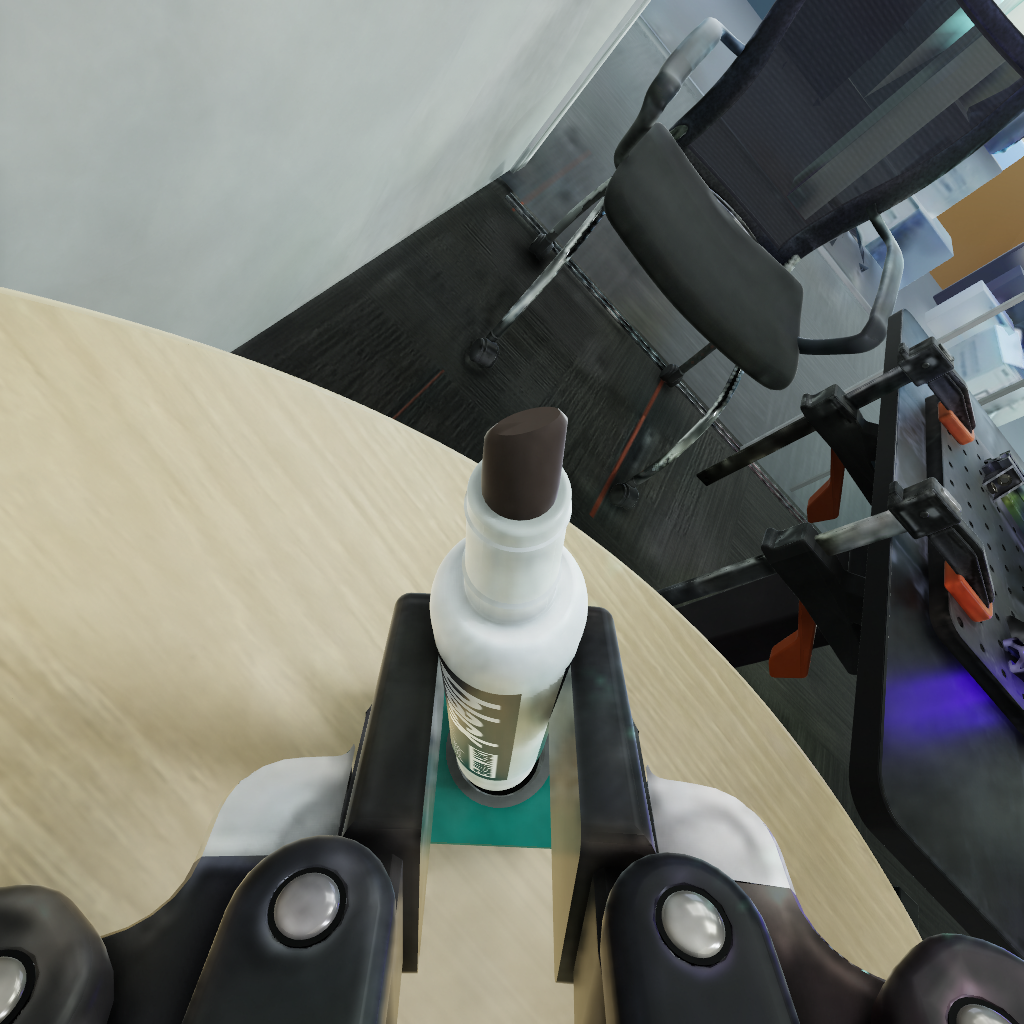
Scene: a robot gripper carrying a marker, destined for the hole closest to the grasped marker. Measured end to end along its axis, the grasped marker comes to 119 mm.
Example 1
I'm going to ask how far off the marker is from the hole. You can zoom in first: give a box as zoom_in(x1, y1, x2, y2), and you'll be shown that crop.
zoom_in(390, 650, 570, 830)
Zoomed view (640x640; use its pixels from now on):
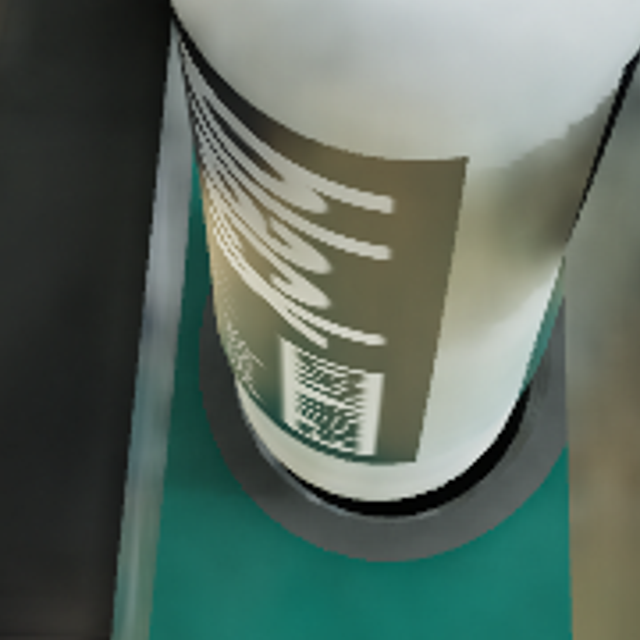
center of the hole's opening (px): x=392, y=349
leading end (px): x=379, y=344
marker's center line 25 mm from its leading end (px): x=387, y=261
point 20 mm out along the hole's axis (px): x=394, y=330
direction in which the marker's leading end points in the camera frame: [-0.04, 0.50, 0.86]
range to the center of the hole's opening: 15.5 cm
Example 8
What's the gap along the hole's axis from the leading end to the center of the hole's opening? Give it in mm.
Hard to tell from nearly end-on: about 0 to 12 mm. A side view would help.
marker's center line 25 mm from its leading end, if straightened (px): x=379, y=319
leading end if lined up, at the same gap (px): x=392, y=347
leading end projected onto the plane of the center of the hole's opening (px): x=379, y=346
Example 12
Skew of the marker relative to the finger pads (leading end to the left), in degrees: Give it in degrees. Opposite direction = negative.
-1
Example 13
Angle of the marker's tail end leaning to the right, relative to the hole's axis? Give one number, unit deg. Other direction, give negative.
+1
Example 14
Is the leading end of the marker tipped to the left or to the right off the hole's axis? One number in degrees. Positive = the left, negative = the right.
+1
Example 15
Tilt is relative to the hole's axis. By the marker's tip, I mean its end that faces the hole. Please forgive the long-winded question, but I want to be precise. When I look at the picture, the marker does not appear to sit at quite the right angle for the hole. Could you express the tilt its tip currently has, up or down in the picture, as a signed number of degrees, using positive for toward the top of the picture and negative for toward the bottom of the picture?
-7°
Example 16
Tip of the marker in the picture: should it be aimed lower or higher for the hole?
higher
